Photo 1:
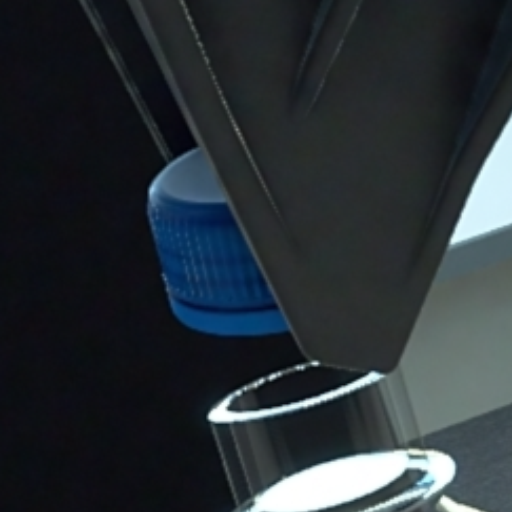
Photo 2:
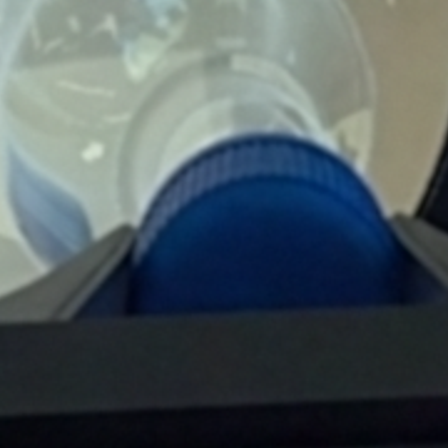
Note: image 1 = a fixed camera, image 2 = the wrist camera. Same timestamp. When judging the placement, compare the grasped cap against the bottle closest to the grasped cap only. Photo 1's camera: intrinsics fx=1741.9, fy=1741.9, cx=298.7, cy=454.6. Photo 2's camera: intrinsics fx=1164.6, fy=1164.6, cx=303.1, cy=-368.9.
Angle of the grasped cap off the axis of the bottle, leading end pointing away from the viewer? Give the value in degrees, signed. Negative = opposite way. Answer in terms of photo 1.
14
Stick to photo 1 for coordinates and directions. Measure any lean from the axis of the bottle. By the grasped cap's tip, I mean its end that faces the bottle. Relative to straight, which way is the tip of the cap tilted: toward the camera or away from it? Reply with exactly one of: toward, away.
away
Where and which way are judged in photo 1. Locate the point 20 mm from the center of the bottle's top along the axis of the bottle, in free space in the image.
(259, 240)
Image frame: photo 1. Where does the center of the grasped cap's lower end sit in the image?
(291, 279)
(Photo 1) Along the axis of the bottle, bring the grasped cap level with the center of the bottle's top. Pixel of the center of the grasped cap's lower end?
(321, 381)
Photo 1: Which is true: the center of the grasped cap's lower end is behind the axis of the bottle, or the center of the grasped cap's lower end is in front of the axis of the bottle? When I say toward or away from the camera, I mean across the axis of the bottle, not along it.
In front
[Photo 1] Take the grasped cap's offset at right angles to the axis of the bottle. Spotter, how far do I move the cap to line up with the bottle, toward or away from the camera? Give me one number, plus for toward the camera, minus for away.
-2.2 mm
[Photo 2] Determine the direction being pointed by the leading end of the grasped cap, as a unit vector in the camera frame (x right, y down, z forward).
[-0.05, 0.12, 0.99]
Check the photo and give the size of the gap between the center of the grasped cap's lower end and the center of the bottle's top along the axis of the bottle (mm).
14.2
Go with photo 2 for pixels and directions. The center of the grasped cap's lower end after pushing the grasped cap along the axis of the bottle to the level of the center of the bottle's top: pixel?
(235, 224)
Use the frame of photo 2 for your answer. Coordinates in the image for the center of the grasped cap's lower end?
(263, 266)
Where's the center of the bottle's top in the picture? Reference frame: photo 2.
(254, 206)
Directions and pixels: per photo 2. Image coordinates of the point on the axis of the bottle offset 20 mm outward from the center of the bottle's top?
(298, 265)
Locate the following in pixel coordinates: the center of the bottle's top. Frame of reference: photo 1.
(302, 383)
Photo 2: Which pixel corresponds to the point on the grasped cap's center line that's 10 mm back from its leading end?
(265, 304)
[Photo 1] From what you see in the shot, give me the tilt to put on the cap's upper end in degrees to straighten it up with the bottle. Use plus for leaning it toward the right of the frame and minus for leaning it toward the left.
-3°
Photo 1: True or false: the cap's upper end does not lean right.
false
